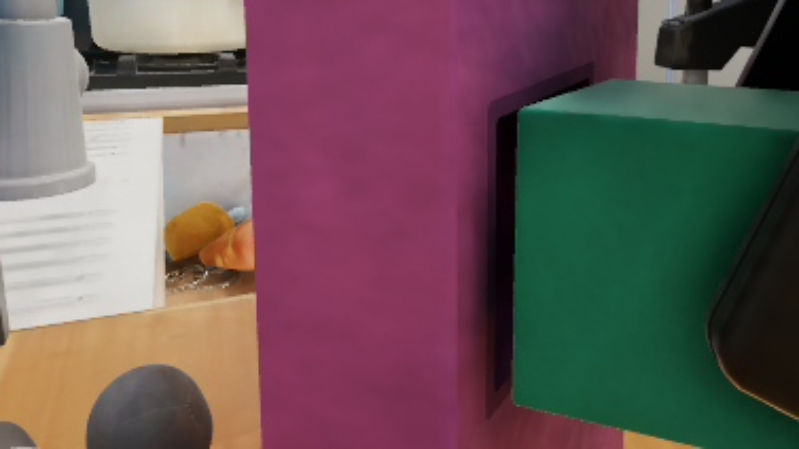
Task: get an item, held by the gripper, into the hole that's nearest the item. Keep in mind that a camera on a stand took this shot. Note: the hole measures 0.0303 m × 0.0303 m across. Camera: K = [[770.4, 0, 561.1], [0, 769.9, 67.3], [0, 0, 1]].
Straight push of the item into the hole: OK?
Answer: Not yet. Twist the item 3° counterclockwise, as seen from its back end. Shift the item 7 mm to the far side. Then guide it straight in.

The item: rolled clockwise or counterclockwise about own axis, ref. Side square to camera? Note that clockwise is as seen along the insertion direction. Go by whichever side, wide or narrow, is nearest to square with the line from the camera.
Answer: Counterclockwise
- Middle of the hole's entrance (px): (548, 216)
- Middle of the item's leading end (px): (566, 219)
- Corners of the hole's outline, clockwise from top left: (496, 118), (589, 77), (584, 284), (494, 395)
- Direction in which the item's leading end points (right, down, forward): [-0.93, -0.06, 0.35]
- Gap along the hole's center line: 5 mm
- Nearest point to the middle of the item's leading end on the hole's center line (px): (585, 221)
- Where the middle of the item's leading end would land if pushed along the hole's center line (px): (526, 213)
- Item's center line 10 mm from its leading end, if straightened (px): (653, 232)
